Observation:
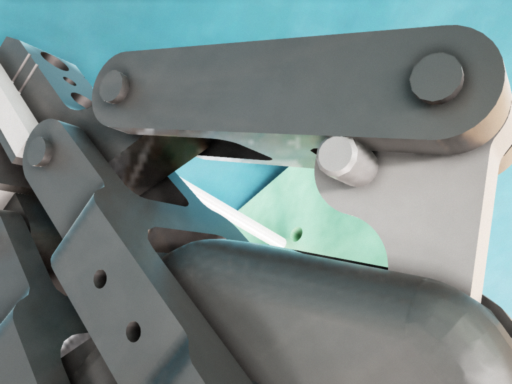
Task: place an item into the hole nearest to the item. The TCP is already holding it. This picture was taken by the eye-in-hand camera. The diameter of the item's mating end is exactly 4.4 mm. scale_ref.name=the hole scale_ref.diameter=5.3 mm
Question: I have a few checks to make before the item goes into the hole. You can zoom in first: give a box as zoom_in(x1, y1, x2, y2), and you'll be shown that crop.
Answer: zoom_in(230, 200, 330, 300)
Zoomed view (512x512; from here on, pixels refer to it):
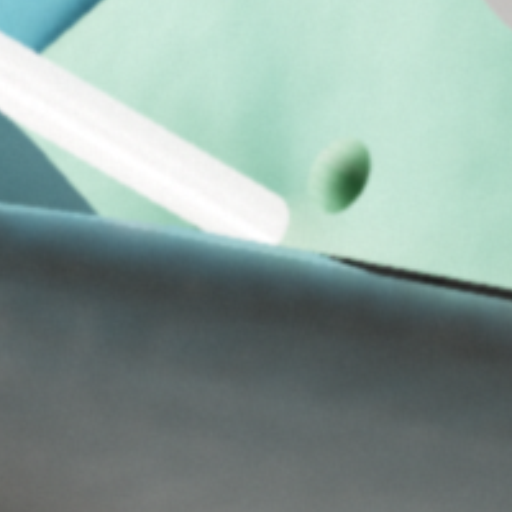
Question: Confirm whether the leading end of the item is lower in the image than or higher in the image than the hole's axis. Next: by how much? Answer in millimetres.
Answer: 5.2 mm lower
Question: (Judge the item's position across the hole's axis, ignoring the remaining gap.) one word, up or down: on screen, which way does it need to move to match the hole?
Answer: up
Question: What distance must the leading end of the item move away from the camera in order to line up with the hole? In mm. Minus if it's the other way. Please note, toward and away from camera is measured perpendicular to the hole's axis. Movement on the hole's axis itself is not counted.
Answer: -3.1
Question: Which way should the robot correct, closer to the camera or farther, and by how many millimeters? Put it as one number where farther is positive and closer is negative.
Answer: -3.1 mm
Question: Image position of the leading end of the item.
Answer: (270, 230)
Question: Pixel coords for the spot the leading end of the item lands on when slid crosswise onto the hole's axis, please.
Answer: (335, 173)
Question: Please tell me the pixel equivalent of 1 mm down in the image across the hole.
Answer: 15.4
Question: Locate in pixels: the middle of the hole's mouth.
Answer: (338, 175)
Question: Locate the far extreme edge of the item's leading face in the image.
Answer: (253, 221)
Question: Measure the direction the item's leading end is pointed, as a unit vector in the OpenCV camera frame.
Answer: [0.74, 0.47, 0.48]
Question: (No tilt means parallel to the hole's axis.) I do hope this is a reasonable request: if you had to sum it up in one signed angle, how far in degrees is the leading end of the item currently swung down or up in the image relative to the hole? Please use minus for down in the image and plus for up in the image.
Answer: -3°
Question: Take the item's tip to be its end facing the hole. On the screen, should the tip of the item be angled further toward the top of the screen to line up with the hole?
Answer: Yes
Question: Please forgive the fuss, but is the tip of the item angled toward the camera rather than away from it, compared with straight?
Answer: Yes
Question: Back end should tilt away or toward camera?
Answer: toward
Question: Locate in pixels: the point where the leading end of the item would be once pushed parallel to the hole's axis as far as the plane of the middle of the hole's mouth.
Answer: (273, 231)
